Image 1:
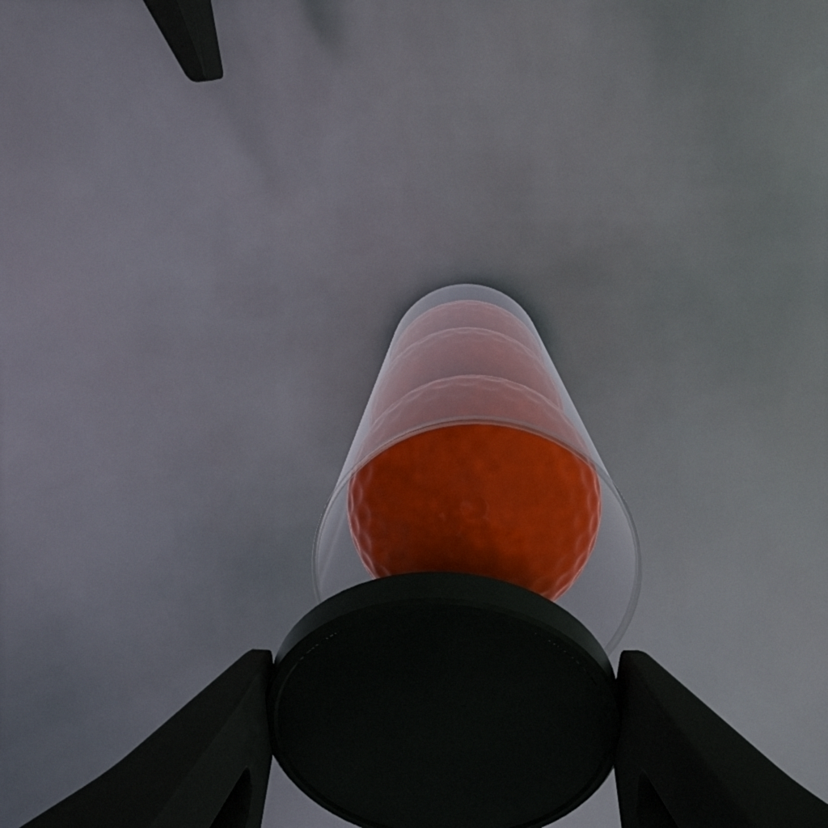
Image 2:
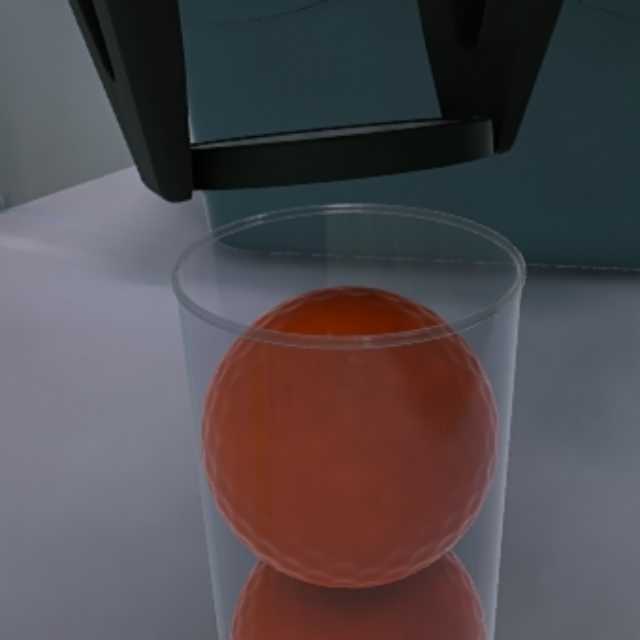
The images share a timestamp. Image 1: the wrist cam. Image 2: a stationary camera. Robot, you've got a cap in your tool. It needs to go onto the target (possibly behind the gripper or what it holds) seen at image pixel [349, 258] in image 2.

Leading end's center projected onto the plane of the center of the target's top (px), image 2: (331, 218)
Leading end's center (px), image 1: (441, 705)
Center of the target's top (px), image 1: (474, 576)
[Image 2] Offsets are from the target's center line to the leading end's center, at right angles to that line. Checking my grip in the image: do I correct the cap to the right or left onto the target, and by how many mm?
Right, 2.4 mm
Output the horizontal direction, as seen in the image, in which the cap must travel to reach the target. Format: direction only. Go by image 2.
right
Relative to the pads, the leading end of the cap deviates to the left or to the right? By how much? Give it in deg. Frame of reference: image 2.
0.9 degrees left
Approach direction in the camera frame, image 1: [0.05, -0.29, 0.96]
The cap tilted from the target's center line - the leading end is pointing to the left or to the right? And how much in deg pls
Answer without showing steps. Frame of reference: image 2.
4.6 degrees right
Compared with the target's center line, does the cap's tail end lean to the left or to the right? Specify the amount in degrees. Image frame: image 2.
4.6 degrees left
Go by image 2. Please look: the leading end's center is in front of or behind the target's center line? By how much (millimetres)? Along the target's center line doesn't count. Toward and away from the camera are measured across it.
16.0 mm behind
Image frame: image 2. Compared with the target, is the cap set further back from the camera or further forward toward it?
Further back
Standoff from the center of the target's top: 7.7 mm
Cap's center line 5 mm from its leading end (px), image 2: (325, 132)
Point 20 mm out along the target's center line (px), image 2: (346, 104)
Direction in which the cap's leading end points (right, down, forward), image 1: [0.06, -0.49, 0.87]
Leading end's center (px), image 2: (329, 167)
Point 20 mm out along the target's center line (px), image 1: (478, 659)
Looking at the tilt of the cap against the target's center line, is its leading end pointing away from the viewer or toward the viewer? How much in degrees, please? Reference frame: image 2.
11.8 degrees toward
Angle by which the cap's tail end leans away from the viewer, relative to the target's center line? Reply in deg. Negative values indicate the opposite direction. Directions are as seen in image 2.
+11.8
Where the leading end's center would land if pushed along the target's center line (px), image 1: (442, 671)
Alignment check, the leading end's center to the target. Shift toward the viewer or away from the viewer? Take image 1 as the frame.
Toward
